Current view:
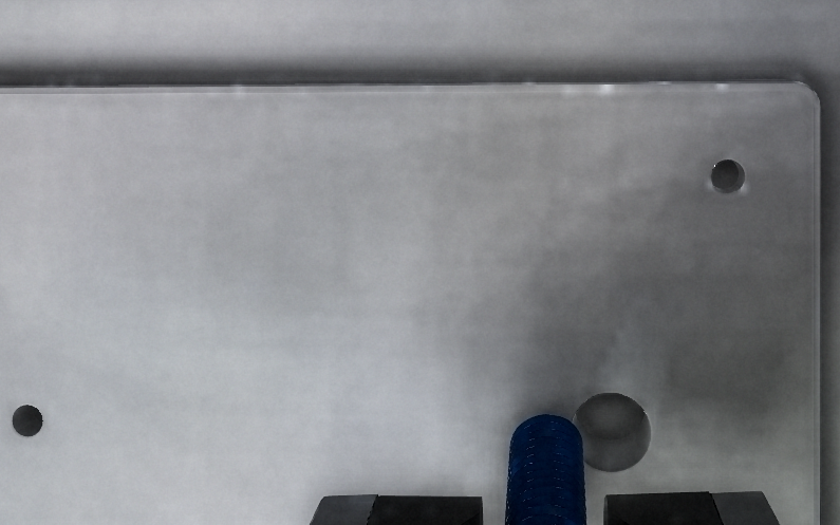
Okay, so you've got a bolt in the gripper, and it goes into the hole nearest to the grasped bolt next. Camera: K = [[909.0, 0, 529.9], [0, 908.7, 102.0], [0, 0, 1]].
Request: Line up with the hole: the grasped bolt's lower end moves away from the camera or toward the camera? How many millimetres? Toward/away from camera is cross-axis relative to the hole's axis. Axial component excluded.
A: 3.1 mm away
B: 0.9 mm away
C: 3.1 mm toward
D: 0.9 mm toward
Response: D
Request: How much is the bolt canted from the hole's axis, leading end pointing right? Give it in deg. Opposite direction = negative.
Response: -4
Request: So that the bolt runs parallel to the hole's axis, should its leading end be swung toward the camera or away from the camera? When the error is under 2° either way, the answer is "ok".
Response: away
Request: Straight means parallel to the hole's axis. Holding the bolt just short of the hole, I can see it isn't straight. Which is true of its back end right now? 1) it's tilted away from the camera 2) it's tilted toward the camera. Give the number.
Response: 1
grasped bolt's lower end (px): (546, 442)
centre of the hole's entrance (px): (610, 432)
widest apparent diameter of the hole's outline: 80 px
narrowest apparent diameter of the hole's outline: 77 px
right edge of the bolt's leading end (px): (582, 443)
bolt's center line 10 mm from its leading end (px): (545, 504)
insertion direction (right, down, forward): [0.07, -0.01, 1.00]
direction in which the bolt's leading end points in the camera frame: [0.02, -0.28, 0.96]
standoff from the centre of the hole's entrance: 2.0 mm
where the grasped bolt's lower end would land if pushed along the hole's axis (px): (547, 435)
